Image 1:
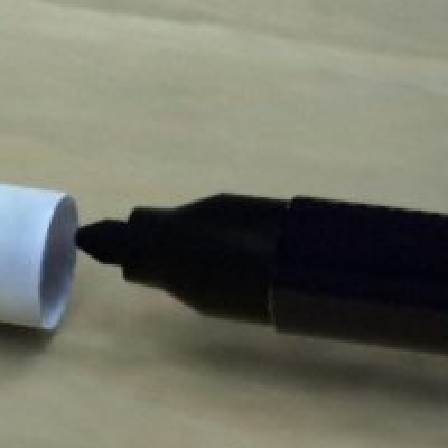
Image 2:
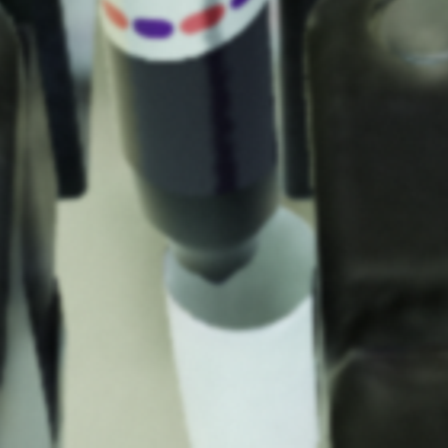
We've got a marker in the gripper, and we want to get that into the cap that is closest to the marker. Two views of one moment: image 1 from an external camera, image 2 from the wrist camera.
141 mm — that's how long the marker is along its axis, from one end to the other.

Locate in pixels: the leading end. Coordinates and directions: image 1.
[74, 236]
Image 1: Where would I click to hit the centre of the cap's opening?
[58, 261]
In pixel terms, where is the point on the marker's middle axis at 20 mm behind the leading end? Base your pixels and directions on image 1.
[258, 261]
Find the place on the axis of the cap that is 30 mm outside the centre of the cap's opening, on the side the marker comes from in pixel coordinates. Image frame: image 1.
[336, 303]
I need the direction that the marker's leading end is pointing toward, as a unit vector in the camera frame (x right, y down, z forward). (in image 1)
[-0.96, -0.13, 0.23]
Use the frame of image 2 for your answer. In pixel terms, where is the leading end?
[218, 278]
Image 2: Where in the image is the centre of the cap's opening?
[242, 263]
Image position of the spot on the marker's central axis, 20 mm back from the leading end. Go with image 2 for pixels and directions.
[207, 146]
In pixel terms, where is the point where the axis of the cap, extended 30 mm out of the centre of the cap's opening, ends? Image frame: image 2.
[225, 52]
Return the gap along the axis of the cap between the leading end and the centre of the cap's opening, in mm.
0.9
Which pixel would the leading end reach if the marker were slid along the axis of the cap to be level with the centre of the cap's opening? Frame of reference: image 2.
[218, 284]
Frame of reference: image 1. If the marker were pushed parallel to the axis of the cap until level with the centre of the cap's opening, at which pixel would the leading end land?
[65, 235]
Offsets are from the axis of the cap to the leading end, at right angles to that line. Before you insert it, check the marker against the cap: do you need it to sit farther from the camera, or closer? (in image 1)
Closer
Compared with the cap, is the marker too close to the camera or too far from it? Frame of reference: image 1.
Too far
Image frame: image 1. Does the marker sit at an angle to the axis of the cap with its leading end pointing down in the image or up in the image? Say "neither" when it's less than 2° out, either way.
neither
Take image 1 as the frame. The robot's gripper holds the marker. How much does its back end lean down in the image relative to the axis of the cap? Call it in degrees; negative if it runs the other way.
-1
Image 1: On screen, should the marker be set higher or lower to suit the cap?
lower
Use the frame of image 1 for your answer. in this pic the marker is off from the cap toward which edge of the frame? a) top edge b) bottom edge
a
